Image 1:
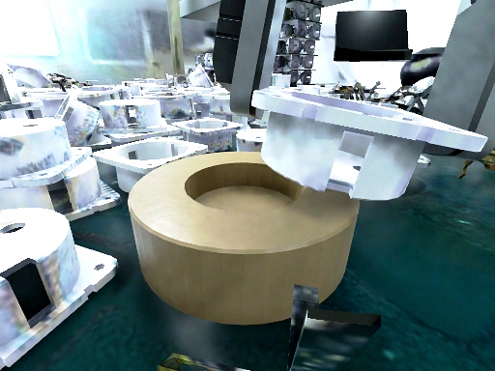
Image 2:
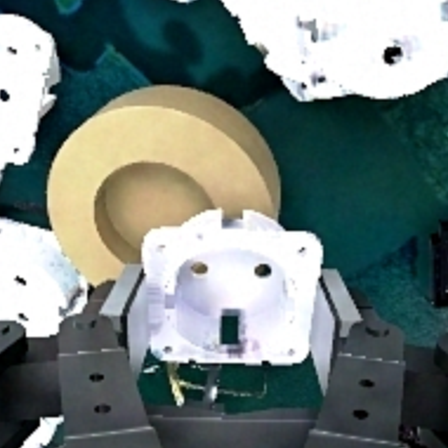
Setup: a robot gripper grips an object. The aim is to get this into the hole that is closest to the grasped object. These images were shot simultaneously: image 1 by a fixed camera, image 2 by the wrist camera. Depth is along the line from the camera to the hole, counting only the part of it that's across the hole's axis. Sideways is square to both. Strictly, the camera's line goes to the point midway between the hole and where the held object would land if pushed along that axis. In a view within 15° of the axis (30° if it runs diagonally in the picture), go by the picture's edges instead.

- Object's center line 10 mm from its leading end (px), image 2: (231, 286)
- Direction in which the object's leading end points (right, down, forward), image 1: [-0.16, 0.89, 0.42]
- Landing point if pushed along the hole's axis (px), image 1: (323, 198)
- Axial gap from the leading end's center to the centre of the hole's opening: 10.4 mm
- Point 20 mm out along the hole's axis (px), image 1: (245, 126)
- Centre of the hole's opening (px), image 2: (154, 222)

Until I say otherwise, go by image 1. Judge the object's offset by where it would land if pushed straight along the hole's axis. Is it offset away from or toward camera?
Toward

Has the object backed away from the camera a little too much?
No
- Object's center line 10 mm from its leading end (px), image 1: (338, 135)

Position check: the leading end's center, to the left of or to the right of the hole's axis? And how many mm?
26.7 mm right

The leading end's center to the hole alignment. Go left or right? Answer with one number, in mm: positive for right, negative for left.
-26.7
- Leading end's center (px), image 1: (328, 167)
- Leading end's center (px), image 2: (231, 267)
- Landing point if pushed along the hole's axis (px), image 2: (236, 249)
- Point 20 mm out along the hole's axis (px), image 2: (135, 255)

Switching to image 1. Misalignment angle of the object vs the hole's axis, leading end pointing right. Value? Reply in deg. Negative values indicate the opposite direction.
-9
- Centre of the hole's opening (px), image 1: (244, 182)
